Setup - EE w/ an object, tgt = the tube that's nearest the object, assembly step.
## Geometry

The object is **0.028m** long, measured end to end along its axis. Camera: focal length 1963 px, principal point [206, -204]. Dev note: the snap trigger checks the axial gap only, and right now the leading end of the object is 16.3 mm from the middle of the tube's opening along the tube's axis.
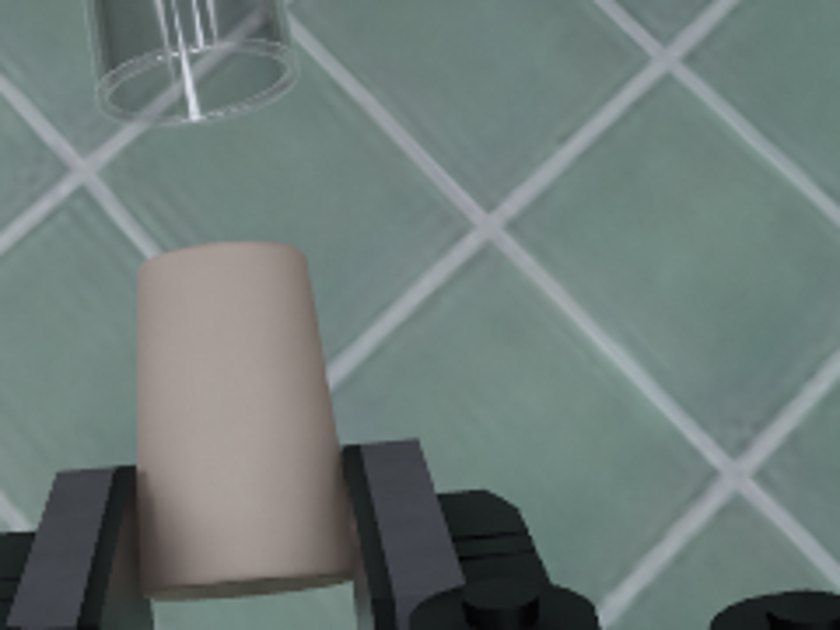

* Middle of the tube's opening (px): [199, 91]
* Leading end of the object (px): [221, 260]
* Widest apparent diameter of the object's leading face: 172 px
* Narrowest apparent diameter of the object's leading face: 39 px
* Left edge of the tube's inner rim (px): [109, 107]
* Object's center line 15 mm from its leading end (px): [236, 432]
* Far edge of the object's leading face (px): [225, 278]
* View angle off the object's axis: 77°
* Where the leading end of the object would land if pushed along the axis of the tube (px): [192, 92]
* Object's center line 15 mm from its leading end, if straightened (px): [250, 428]
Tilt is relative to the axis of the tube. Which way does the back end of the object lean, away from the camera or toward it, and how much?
Away from the camera, 3 degrees.
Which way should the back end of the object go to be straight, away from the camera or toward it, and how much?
Toward the camera, 3 degrees.
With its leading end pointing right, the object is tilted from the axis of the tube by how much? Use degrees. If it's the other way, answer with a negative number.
5
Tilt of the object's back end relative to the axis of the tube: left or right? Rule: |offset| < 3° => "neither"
Left
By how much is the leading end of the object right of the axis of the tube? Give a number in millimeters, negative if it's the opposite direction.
-0.6
